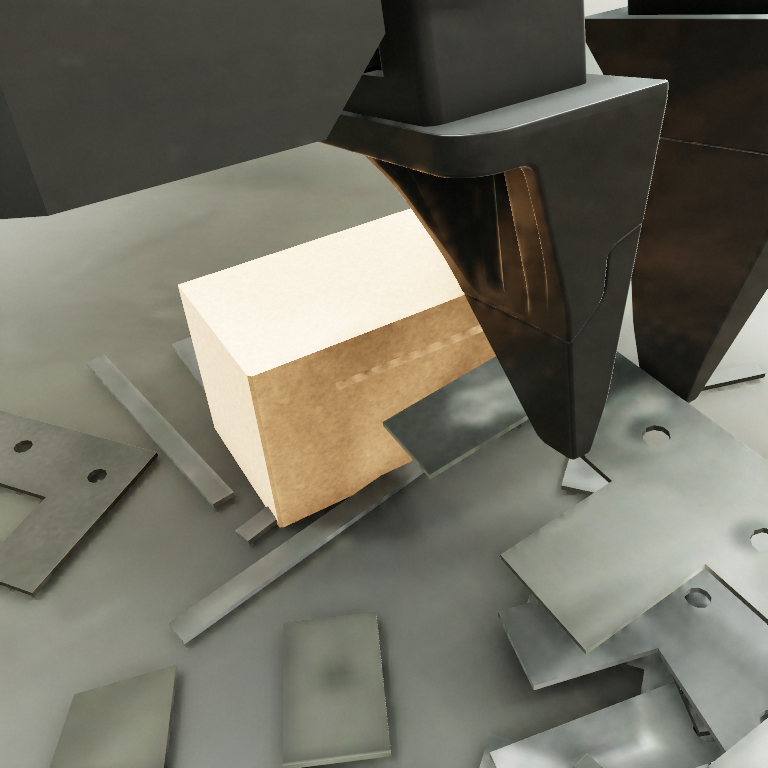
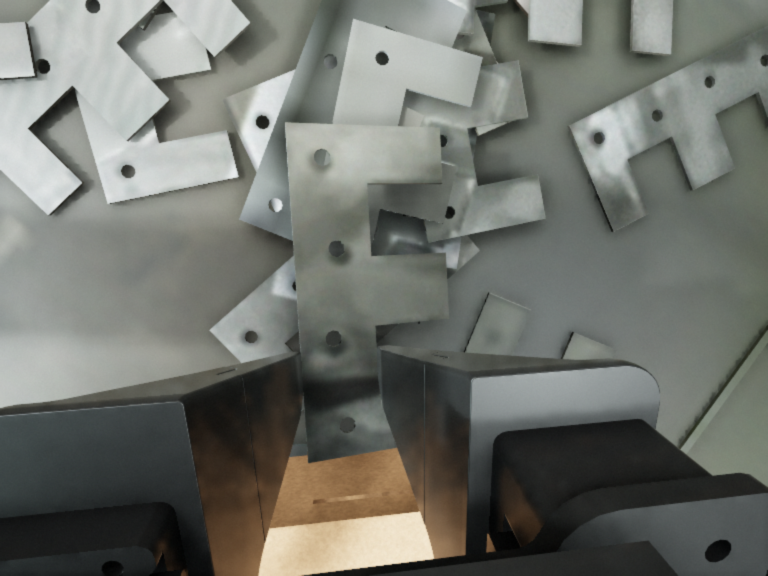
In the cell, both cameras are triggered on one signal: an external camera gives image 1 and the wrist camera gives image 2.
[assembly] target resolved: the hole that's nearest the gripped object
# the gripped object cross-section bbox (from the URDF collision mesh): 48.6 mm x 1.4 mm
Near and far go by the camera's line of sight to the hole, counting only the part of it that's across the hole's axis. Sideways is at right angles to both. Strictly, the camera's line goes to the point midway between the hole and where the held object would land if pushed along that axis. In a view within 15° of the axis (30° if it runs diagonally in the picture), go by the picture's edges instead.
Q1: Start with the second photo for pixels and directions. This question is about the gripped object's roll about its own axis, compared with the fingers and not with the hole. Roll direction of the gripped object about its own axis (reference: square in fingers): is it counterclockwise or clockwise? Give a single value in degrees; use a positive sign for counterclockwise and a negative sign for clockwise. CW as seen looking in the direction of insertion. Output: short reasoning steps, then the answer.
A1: Across its leading end, its midline runs from x=308, y=462 to x=454, y=436
Square in the fingers, that would run from x=308, y=456 to x=458, y=441
So it's rolled about 9° counterclockwise
=> 9
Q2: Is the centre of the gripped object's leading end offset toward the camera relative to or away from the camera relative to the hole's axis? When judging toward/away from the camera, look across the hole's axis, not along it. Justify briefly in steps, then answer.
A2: The second photo: leading end at x=384, y=448, hole at x=386, y=493
The first photo: leading end at x=478, y=368, hole at x=429, y=349
Let g be the gap along the axis, d the offset away from the second photo's camera, and s the offset to the right in the second photo
s ≈ -0.1 mm
In the second photo it looks 13.0 mm out along the axis: 0.85 g + 0.52 d = 13.0
In the first photo it looks -3.9 mm across the axis (down is positive): 0.65 d + 0.76 s = -3.9
Solving: g = 18.9 mm, d = -5.9 mm
=> Toward
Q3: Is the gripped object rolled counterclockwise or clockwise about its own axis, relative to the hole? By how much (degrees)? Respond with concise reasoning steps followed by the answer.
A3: Across its leading end, its midline runs from x=308, y=462 to x=454, y=436
Matched to the hole, that would run from x=308, y=456 to x=458, y=441
So it's rolled about 9° counterclockwise
=> 9° counterclockwise
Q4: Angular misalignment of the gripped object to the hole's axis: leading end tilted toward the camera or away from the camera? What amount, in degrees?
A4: 2° toward
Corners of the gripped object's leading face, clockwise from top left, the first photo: x=382, y=422, x=567, y=314, x=567, y=319, x=383, y=426
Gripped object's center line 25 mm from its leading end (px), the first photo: x=554, y=436
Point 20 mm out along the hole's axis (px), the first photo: x=479, y=393
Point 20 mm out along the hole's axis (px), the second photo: x=384, y=437
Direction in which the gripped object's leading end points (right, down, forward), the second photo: [0.06, 1.00, 0.05]
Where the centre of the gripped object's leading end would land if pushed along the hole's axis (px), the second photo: x=387, y=504
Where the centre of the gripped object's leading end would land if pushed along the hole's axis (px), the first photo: x=430, y=327
